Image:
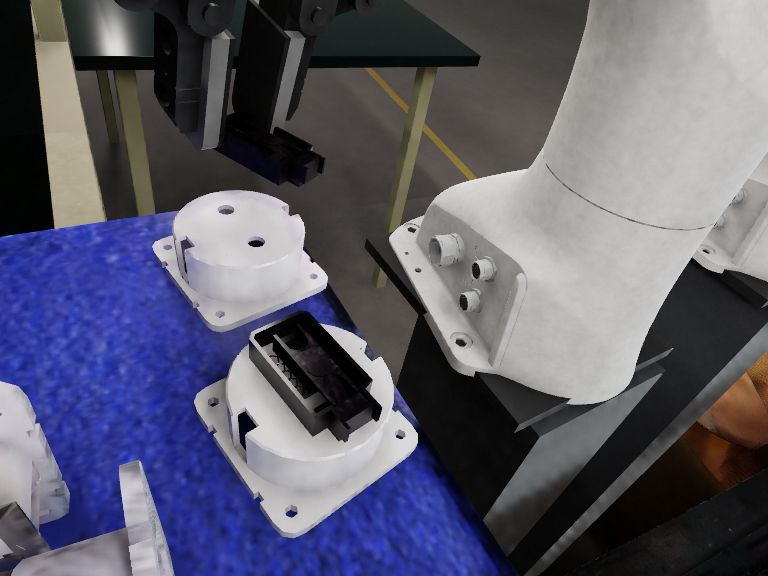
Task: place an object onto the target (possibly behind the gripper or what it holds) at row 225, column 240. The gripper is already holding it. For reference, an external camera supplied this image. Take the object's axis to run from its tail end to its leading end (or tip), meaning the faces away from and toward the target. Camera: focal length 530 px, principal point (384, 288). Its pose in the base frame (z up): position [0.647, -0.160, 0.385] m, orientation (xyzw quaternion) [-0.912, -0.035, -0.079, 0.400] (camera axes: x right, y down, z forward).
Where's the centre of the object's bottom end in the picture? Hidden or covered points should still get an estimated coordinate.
(264, 158)
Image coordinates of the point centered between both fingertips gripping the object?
(228, 109)
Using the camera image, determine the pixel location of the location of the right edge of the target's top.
(305, 227)
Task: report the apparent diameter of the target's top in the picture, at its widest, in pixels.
133 px
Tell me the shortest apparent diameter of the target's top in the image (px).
77 px
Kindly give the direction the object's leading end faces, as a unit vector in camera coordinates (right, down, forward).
[-0.25, 0.72, 0.65]
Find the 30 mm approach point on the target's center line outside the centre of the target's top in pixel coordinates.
(239, 141)
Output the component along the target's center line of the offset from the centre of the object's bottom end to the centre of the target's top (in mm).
18 mm
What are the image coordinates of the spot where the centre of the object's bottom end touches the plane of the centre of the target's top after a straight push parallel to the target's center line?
(263, 205)
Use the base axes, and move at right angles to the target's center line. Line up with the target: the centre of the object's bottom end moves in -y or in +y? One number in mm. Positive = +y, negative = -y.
-13
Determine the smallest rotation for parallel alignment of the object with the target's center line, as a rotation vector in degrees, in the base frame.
[1, -4, 0]
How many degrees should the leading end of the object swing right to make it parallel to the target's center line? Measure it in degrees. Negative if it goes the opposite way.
+4
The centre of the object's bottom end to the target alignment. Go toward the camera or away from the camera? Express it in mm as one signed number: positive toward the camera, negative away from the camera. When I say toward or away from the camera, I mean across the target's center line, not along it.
+12
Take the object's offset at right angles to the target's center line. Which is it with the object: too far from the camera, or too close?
Too far from the camera, 12 mm.
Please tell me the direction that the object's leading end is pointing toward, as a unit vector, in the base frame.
[-0.08, -0.01, -1.00]
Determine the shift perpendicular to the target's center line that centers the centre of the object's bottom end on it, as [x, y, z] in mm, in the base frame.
[-5.3, -12.7, 0.0]
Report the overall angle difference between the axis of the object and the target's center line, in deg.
4°
